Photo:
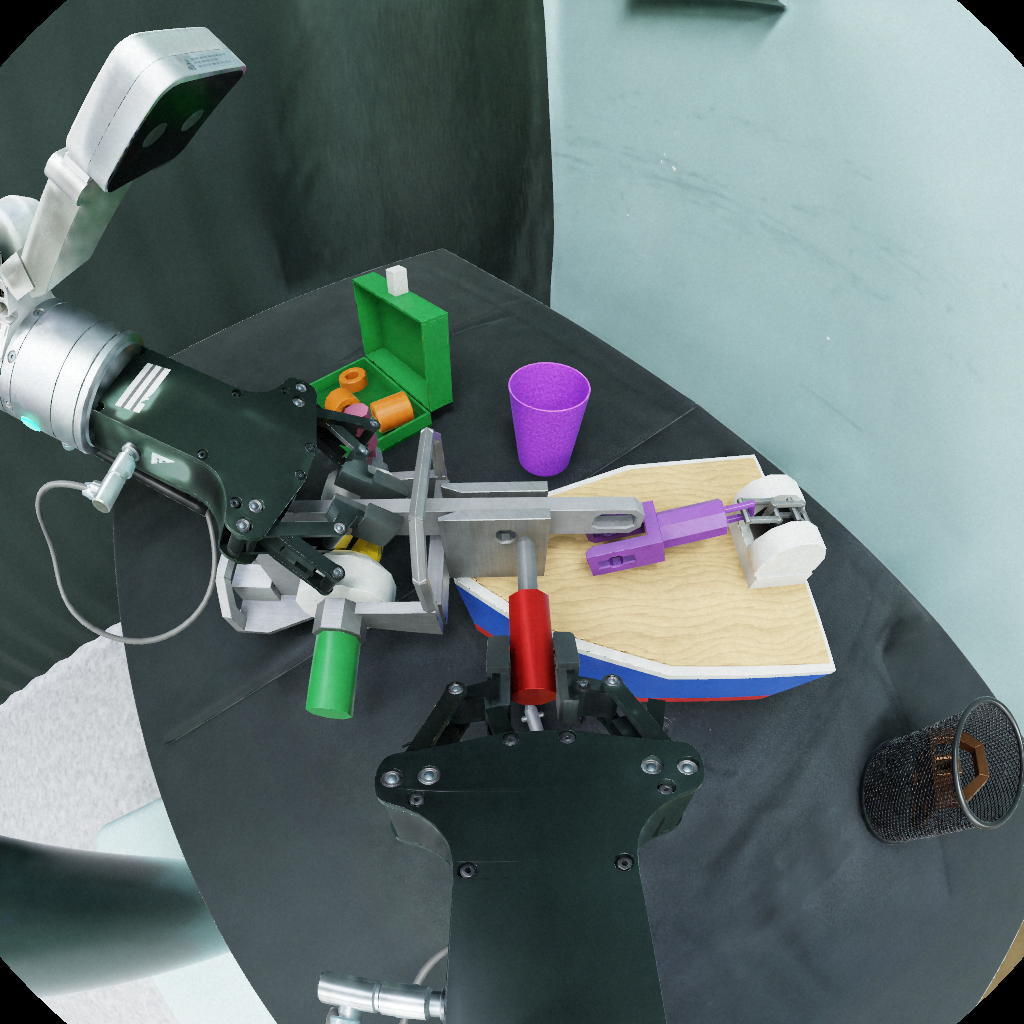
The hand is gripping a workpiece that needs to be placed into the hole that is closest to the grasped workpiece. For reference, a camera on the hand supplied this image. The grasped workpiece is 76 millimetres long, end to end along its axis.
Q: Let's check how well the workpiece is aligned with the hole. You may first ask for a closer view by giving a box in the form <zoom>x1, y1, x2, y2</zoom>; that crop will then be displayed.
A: <zoom>470, 500, 570, 600</zoom>
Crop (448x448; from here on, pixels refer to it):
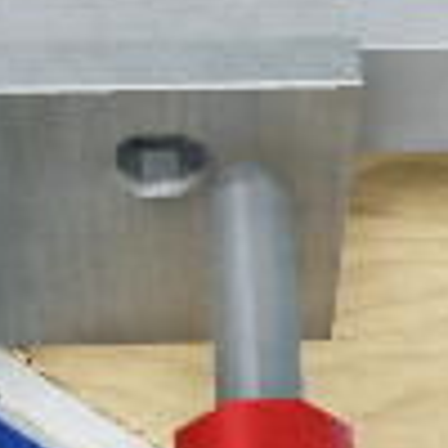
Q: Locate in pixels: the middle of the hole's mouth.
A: (160, 164)
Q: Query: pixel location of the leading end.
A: (245, 172)
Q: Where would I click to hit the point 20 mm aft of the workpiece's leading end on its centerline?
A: (255, 330)
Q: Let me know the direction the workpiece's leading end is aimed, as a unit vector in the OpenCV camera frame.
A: [-0.03, -0.71, 0.70]
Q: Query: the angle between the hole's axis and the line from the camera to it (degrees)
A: 56
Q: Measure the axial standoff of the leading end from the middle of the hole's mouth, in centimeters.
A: 0.30
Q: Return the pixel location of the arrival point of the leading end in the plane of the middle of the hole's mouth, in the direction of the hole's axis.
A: (244, 148)
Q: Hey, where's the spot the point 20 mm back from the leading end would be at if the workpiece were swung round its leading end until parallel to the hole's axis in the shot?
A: (253, 345)
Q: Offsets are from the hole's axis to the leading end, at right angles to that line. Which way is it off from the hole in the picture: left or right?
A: Right
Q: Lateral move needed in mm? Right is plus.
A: -8.6 mm
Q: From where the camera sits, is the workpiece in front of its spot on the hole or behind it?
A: in front
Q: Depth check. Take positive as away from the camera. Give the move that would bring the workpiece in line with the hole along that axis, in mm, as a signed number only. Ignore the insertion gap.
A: +2.5
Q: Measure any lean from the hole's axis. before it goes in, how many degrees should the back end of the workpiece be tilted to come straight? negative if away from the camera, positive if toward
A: -7°
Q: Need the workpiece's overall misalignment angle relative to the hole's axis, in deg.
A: 7
